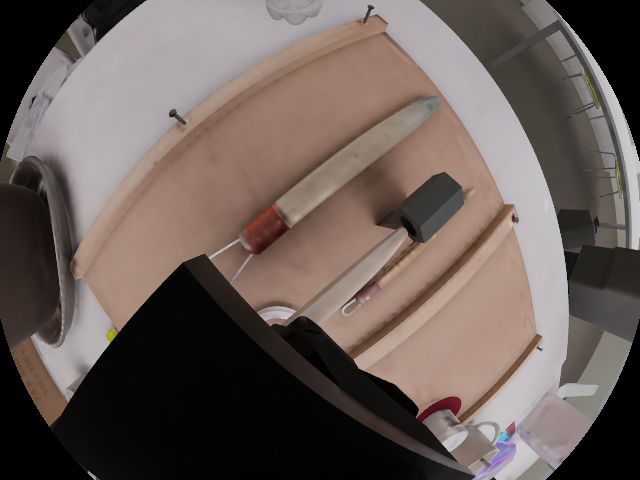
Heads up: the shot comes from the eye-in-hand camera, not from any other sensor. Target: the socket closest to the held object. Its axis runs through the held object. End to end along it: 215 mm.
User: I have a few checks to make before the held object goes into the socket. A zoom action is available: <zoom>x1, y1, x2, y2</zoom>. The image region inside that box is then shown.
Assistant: <zoom>340, 200, 440, 300</zoom>
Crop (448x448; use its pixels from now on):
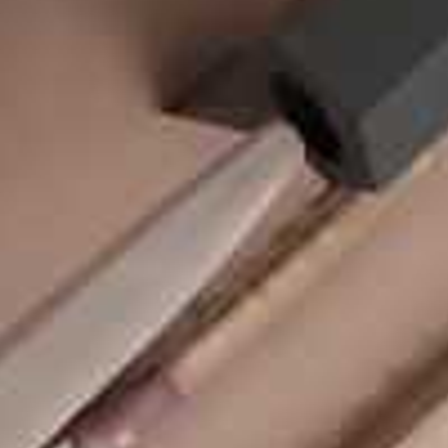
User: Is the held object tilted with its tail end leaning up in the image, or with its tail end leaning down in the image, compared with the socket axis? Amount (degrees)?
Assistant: down, 3.0 deg
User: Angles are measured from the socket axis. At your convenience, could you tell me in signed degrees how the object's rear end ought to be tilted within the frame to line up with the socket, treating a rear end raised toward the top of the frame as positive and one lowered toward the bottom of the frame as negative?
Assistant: +3.0°
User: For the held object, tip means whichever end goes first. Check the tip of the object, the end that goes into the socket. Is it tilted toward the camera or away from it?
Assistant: Away from it
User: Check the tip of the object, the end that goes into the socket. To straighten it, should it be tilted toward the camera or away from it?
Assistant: Toward the camera
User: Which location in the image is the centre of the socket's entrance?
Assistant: [305, 118]
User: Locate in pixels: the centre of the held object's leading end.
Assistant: [291, 135]
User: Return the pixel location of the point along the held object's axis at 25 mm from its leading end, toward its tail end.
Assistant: [167, 256]
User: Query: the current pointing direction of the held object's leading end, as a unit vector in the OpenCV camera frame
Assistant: [0.75, -0.64, 0.16]
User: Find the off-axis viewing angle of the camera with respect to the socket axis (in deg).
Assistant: 69.4 deg
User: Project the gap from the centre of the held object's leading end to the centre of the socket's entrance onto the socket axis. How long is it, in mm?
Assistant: 3.0 mm
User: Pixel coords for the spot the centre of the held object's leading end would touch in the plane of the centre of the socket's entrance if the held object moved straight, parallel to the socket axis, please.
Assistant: [306, 121]
